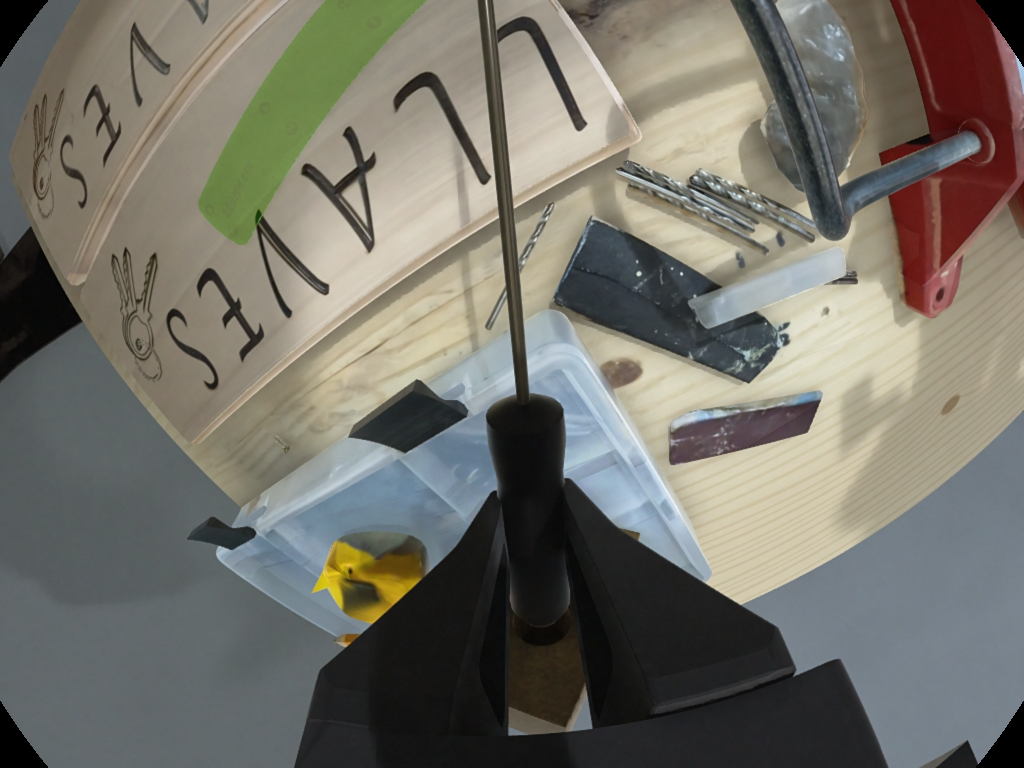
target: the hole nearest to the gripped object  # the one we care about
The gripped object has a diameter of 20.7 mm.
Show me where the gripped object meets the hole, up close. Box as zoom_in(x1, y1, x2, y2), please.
zoom_in(430, 410, 690, 670)
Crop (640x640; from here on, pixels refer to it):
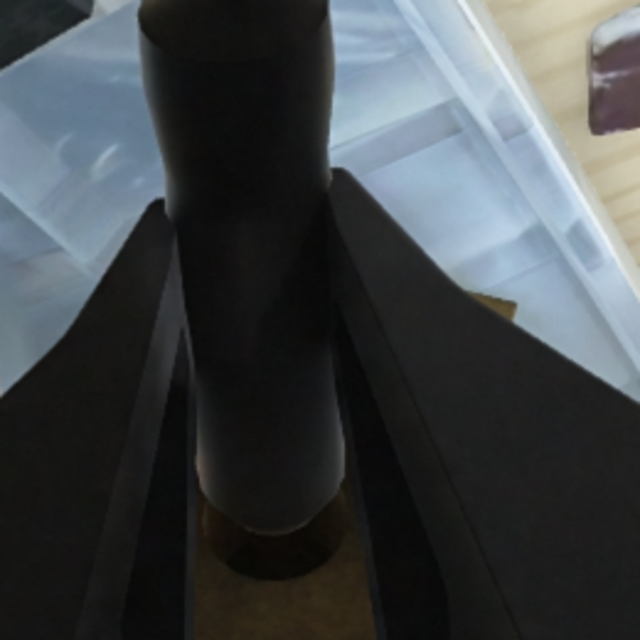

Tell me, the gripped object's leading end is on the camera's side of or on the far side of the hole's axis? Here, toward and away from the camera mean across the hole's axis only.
far side

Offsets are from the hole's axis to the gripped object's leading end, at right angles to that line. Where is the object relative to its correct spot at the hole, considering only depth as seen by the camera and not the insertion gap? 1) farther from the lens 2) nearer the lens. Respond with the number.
1

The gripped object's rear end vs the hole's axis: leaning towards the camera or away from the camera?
away

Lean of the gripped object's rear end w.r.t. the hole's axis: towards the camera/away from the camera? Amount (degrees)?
away, 3 deg
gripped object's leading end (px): (273, 495)
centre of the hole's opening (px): (275, 516)
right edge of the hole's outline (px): (348, 509)
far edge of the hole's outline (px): (270, 456)
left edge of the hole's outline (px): (202, 521)
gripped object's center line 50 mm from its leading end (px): (255, 279)
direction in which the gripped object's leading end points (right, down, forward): [0.09, 0.88, 0.47]

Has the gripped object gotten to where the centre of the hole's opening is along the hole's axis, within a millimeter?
no
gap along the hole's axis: 4.2 mm
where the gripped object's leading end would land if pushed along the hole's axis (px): (274, 507)
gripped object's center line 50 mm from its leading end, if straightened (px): (257, 297)
